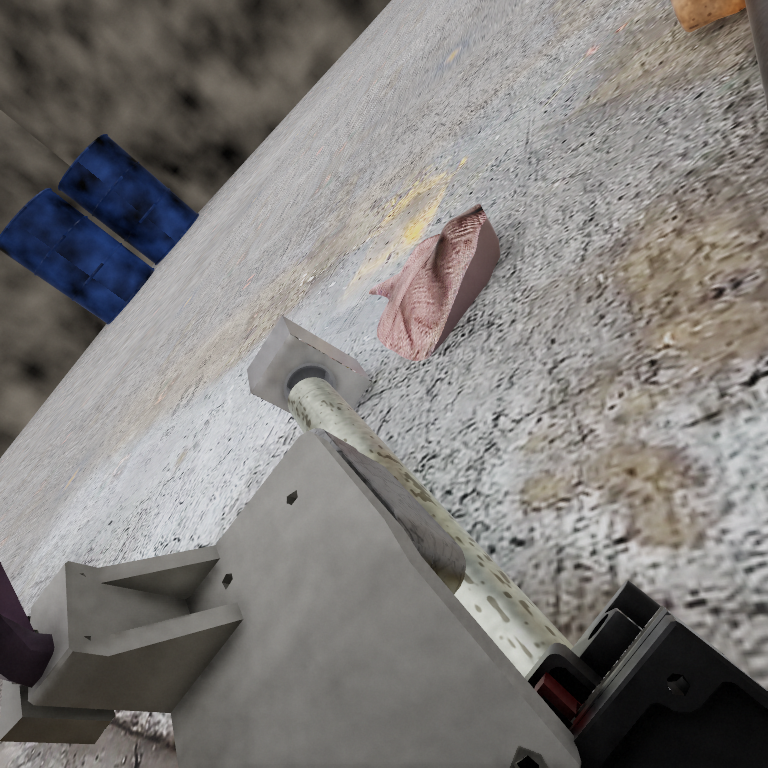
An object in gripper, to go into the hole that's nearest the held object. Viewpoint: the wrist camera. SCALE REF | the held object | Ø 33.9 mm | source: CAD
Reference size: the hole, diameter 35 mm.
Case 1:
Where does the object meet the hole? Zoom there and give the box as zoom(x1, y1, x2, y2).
zoom(230, 340, 370, 480)
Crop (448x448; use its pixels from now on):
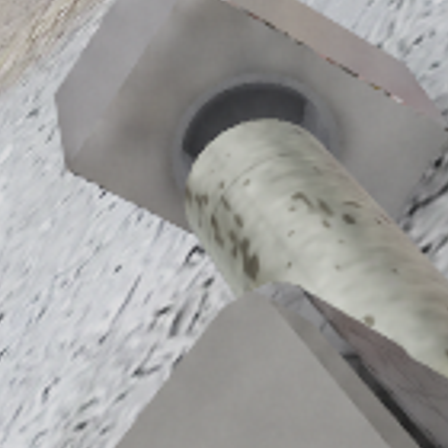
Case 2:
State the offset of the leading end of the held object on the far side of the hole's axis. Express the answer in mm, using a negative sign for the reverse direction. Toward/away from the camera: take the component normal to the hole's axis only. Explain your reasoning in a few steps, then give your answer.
Leading end at [260, 192], hole at [256, 152]
Gap along the axis ≈ 25.4 mm
Pushed straight in, it lands at [242, 148]
Its miss has a component of 9.2 px toward the camera
Scale that way ≈ 3.91 px/mm
Offset = 9.2 / 3.91 = 2.4 mm
Final answer: -2.4
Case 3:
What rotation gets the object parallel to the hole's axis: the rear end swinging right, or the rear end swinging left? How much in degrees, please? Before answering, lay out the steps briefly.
Leading end at [260, 192]
50 mm back along its center line: [332, 284]
If it were straight, that would be at [303, 297]
The difference has a component of 31.7 px right
At about 5.21 px/mm, that's 31.7 / 5.21 = 6.1 mm
Its rear end leans asin(6.1 / 50) = 7° that way, so its leading end points left
Final answer: left, 7°
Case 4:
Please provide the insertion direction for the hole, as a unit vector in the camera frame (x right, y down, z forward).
[-0.29, -0.38, 0.88]
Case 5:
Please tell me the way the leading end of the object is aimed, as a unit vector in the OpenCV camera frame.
[-0.40, -0.33, 0.85]
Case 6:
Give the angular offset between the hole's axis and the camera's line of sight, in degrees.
25°
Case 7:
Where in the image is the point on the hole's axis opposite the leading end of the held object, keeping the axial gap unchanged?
[275, 196]
